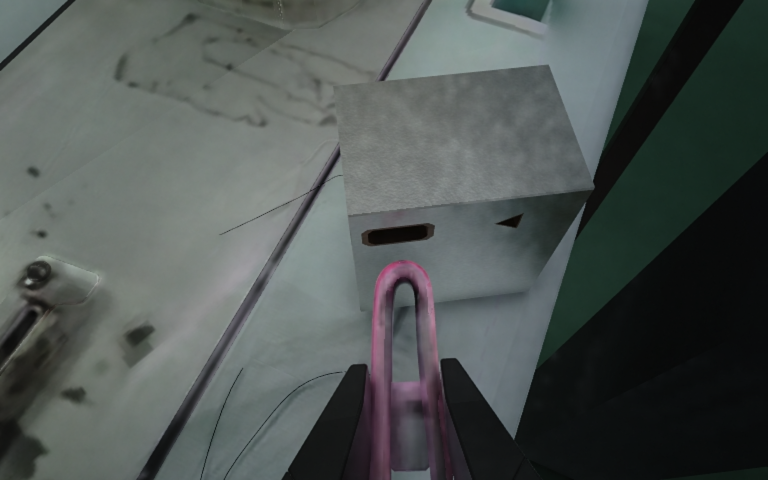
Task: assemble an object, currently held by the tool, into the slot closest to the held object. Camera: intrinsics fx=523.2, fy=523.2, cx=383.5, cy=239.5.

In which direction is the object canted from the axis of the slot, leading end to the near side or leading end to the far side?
far side

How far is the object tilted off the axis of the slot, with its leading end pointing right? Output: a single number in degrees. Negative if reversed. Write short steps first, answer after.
Leading end at x=402, y=264
50 mm back along its center line: x=409, y=451
If it were straight, that would be at x=432, y=451
The difference has a component of 22.3 px left
At about 4.2 px/mm, that's 22.3 / 4.2 = 5.3 mm
Its back end leans asin(5.3 / 50) = 6° that way, so its leading end points right
Final answer: +6

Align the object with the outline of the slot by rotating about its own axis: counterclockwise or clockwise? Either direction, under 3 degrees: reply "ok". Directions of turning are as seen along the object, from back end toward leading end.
clockwise

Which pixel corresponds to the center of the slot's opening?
x=398, y=235

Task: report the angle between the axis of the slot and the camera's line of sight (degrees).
62

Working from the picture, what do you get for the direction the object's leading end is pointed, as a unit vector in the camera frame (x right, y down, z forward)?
[-0.02, -0.86, 0.51]

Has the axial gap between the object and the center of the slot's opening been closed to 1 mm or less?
no

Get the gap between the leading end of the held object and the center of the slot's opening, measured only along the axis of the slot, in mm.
8.6

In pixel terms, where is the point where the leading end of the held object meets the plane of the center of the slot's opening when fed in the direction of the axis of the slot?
x=398, y=237

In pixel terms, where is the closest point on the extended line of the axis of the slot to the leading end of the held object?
x=402, y=261
